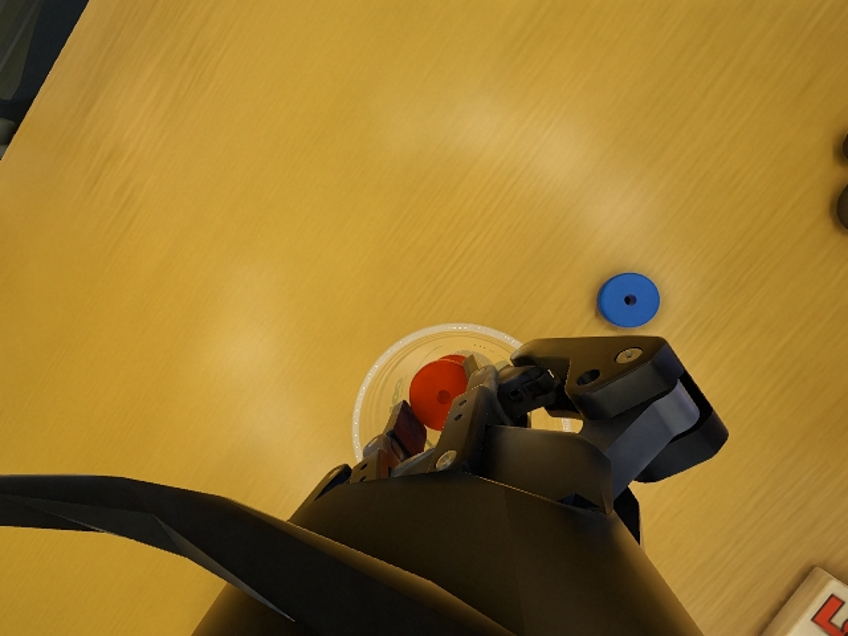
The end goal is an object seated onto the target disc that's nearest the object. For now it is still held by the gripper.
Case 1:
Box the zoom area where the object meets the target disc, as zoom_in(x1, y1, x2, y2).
zoom_in(380, 310, 520, 450)
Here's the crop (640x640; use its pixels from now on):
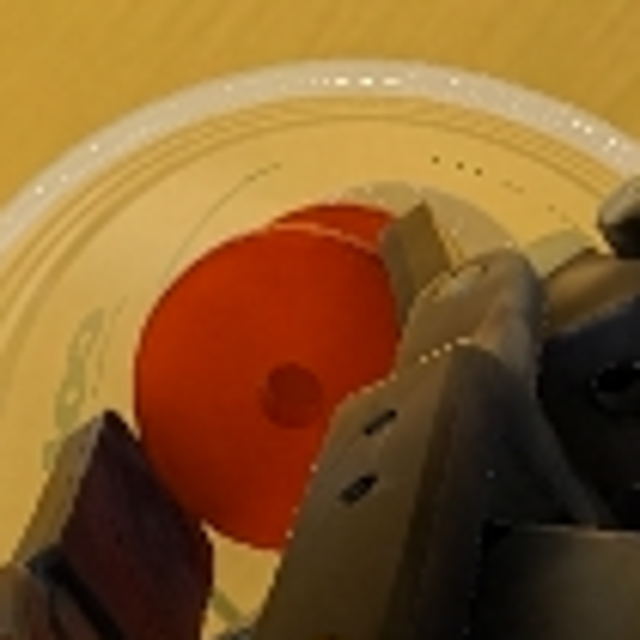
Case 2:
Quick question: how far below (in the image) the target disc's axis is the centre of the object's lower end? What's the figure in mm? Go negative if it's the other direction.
-1.1
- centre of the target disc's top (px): [339, 341]
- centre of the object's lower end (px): [298, 377]
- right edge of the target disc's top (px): [476, 345]
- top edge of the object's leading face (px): [297, 222]
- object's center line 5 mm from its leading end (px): [294, 387]
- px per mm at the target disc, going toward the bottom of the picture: 7.1
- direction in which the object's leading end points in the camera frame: [0.15, -0.01, 0.99]
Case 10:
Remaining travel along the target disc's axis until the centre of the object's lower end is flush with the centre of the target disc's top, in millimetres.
Unclear from nearly end-on: roughly 18 to 40 mm. A side view would help.
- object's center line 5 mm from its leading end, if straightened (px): [294, 386]
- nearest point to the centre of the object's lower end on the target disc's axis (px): [323, 387]
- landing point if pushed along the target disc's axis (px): [316, 332]
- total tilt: 1°
